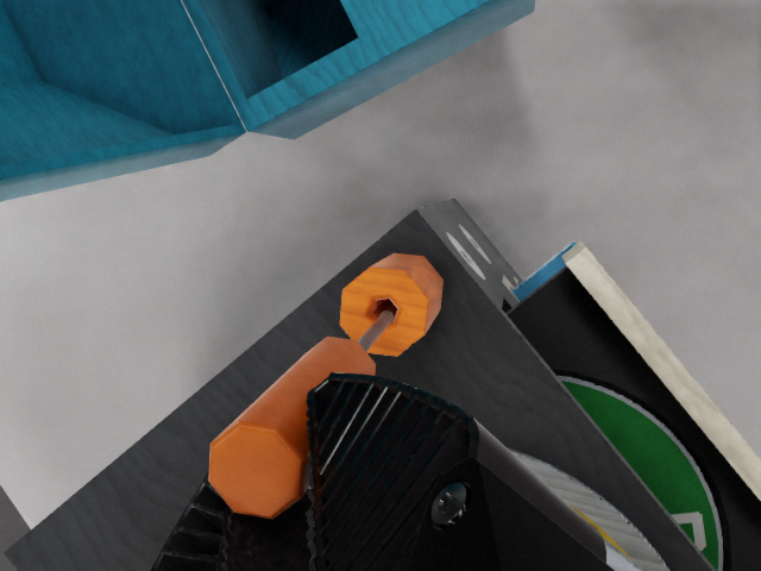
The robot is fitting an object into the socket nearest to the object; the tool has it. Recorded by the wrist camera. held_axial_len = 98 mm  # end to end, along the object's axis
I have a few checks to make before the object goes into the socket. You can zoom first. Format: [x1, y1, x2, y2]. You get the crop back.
[320, 260, 440, 380]
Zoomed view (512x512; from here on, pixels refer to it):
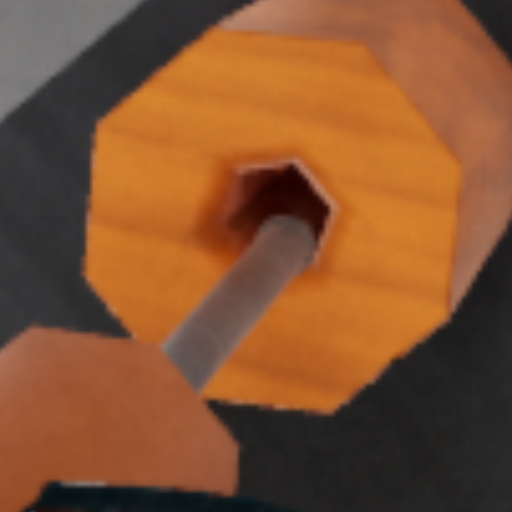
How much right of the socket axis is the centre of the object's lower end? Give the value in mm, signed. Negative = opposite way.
2.2
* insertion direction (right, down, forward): [0.15, -0.11, 0.98]
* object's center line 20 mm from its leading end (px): (217, 326)
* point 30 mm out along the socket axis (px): (183, 305)
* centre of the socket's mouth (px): (270, 221)
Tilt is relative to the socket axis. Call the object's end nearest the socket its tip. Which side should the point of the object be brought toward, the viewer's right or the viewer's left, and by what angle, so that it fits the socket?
The viewer's left, 3°
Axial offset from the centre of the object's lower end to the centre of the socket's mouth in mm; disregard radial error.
Can't tell exactly when looking along the axis: probably 0 to 17 mm. A side view would help.
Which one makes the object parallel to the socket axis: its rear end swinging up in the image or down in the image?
up
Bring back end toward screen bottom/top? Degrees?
Toward screen top, 5°
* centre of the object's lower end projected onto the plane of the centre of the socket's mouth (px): (307, 222)
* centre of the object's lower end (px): (290, 239)
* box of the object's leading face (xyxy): [260, 209, 321, 269]
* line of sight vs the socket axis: 12 degrees
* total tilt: 5 degrees
